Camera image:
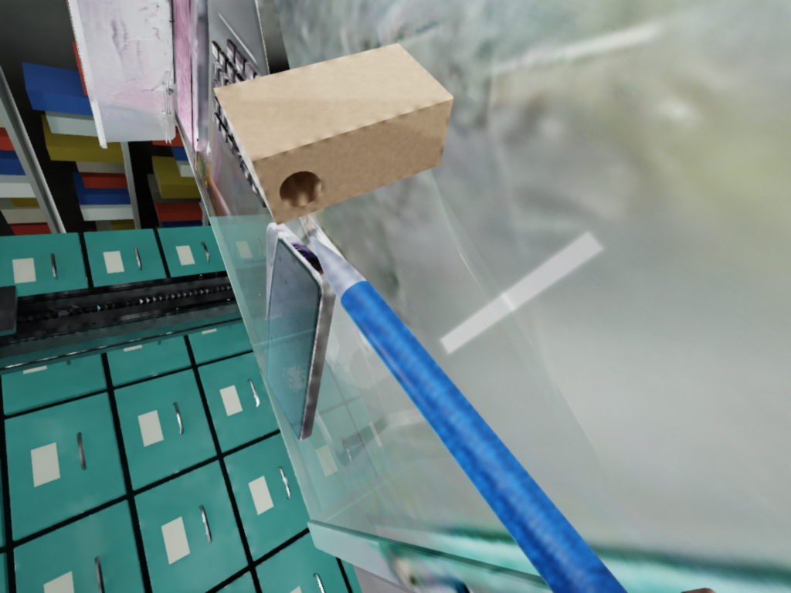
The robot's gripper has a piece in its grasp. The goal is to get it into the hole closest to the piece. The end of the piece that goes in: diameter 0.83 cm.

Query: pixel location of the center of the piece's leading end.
(311, 237)
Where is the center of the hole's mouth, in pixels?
(300, 189)
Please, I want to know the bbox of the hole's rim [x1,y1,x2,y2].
[279, 171, 321, 206]
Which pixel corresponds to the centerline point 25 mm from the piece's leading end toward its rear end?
(363, 303)
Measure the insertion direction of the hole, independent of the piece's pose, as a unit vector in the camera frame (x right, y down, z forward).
[-0.49, -0.77, 0.40]
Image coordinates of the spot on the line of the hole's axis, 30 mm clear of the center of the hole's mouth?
(344, 263)
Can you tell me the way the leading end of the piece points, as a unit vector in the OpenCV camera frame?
[-0.58, -0.67, 0.46]
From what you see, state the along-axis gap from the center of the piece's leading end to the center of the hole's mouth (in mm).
21
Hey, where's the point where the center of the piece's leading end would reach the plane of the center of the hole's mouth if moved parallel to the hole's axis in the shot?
(281, 184)
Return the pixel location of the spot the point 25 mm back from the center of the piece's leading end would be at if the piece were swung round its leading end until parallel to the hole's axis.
(354, 314)
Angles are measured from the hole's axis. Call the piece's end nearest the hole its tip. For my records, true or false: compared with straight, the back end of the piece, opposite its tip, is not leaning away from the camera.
True
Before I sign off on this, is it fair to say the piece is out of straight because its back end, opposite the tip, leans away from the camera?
No
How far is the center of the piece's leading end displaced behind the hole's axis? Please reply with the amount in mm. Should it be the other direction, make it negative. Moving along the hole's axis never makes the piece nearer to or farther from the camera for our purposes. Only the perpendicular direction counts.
-5
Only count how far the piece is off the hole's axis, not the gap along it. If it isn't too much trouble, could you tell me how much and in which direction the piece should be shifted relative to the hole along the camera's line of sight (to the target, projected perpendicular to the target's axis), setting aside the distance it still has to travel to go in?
5 mm away from the camera
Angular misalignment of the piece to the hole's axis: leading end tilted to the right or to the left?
Left
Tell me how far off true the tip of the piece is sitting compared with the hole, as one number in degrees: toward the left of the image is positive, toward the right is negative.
6.8°
